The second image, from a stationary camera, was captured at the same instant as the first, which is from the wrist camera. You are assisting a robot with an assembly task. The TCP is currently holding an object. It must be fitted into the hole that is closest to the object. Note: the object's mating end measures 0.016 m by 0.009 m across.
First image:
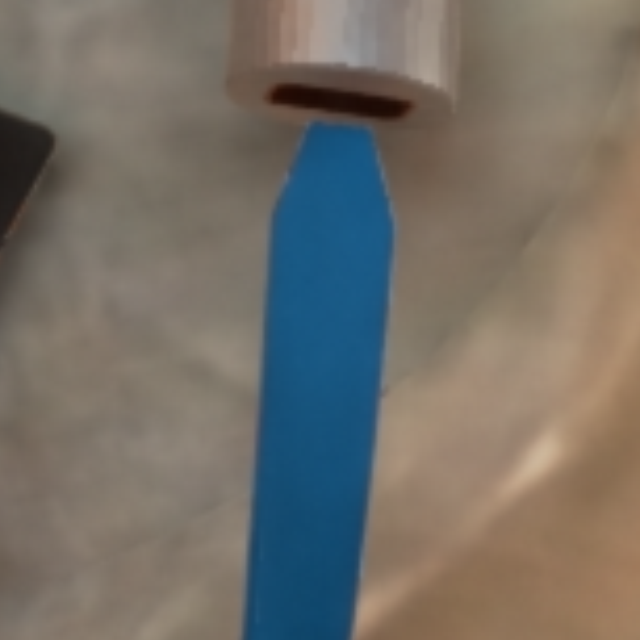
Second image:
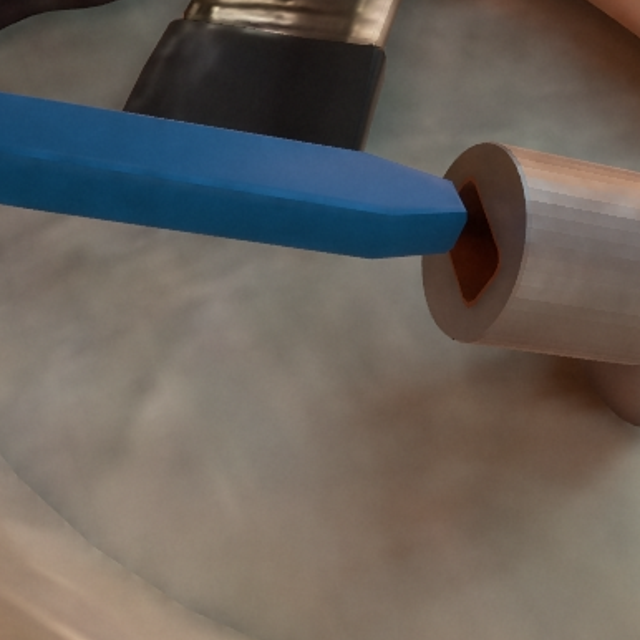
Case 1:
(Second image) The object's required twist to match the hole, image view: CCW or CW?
CW
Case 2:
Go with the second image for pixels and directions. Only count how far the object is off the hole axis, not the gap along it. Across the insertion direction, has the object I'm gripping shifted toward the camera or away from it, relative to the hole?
It has shifted toward the camera.
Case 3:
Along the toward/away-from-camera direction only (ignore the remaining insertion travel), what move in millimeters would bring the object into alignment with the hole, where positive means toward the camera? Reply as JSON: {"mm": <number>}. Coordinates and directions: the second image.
{"mm": -2}
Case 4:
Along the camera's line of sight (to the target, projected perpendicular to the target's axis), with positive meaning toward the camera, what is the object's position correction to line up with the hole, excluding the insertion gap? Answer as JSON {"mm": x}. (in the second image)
{"mm": -2}
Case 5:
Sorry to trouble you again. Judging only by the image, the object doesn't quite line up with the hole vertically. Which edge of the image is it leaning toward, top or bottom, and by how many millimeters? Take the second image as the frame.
Top, 3 mm
